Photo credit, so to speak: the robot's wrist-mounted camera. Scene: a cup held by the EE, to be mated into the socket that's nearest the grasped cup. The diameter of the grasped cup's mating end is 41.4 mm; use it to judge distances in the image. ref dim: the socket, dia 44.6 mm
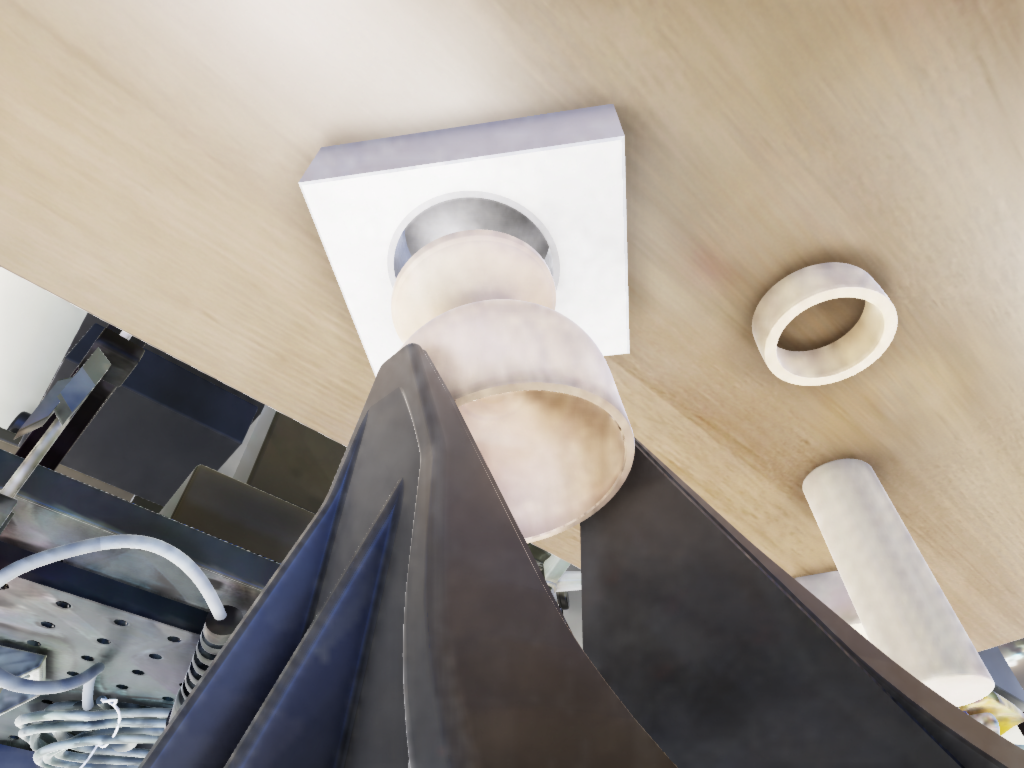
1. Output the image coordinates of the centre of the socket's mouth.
[473, 272]
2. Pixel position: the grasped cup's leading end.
[473, 302]
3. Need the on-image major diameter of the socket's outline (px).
160
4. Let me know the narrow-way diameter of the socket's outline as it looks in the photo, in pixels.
136
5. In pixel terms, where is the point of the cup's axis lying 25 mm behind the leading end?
[488, 365]
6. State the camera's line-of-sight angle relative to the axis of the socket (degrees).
32
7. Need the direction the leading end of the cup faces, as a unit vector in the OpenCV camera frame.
[-0.17, -0.66, 0.73]
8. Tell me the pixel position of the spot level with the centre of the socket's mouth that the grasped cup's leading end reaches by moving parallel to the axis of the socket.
[477, 263]
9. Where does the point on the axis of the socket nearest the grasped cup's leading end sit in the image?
[469, 311]
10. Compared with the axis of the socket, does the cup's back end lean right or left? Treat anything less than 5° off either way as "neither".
Right
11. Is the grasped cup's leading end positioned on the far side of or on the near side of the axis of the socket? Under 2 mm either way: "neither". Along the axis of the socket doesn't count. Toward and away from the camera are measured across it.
Near side
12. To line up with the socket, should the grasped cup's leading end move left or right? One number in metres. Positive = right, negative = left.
-0.0009
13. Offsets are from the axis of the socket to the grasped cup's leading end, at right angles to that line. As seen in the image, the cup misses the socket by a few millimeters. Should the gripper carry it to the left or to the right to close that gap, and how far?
To the left, 0.9 mm
